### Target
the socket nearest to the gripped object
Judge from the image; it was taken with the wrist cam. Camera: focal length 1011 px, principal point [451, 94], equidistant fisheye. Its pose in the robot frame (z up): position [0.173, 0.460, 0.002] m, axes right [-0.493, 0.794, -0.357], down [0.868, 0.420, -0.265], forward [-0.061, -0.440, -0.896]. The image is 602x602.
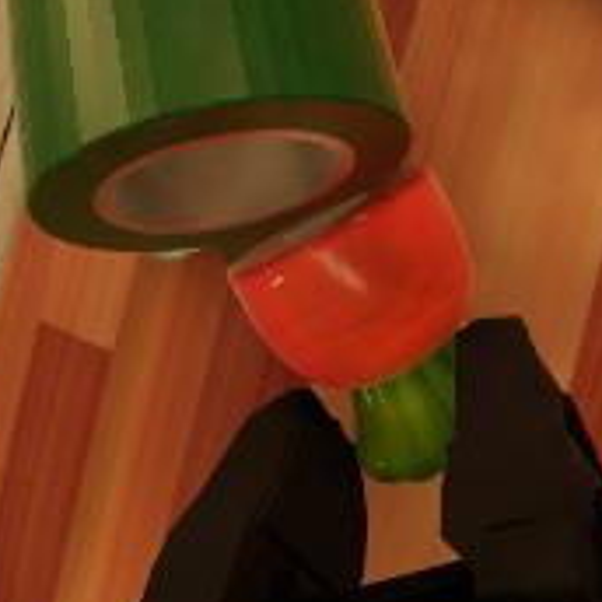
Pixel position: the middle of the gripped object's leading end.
[322, 218]
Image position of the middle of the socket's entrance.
[222, 187]
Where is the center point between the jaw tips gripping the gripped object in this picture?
[426, 400]
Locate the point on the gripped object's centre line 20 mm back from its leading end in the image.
[383, 325]
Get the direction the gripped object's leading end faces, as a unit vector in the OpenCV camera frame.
[-0.47, -0.88, -0.05]
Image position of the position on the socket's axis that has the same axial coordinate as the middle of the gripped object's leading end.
[233, 237]
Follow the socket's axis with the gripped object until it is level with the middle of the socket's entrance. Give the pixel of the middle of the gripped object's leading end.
[311, 169]
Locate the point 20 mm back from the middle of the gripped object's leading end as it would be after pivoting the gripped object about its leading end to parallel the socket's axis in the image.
[352, 338]
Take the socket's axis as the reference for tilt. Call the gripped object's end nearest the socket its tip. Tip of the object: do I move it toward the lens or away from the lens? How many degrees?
Away from the lens, 22.1°
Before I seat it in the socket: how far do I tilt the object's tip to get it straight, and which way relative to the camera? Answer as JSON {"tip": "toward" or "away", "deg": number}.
{"tip": "away", "deg": 22.1}
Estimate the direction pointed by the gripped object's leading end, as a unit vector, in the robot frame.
[-0.53, -0.72, 0.45]
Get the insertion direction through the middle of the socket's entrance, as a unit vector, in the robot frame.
[-0.67, -0.75, 0.00]
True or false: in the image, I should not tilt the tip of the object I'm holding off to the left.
True
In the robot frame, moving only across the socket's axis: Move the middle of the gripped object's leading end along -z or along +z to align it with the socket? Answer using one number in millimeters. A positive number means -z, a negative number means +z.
-7.1
